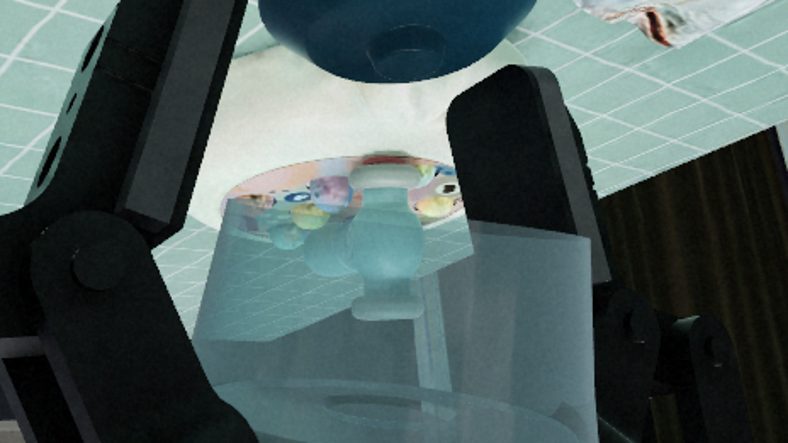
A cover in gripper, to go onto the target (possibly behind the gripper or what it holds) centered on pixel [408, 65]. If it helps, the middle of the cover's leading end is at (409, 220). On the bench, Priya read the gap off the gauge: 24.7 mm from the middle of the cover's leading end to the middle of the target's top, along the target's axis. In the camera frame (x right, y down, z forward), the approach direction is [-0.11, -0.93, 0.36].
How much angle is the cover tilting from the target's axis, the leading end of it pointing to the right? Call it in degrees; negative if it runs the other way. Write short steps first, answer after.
Leading end at (409, 220)
20 mm back along its center line: (392, 372)
If it were straight, that would be at (425, 372)
The difference has a component of 34.6 px to the left
At about 7.83 px/mm, that's 34.6 / 7.83 = 4.4 mm
Its back end leans asin(4.4 / 20) = 13° that way, so its leading end points to the right
=> 13
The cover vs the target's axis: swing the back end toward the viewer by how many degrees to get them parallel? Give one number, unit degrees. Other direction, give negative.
15
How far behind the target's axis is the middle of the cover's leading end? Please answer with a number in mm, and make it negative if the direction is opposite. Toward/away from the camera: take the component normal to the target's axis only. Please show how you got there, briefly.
Leading end at (409, 220), target at (408, 65)
Gap along the axis ≈ 24.7 mm
Pushed straight on, it lands at (391, 56)
Its miss has a component of 11.3 px toward the viewer
Scale that way ≈ 3.22 px/mm
Offset = 11.3 / 3.22 = 3.5 mm
=> -3.5
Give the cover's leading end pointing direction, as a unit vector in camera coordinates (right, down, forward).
[0.11, -0.99, 0.11]
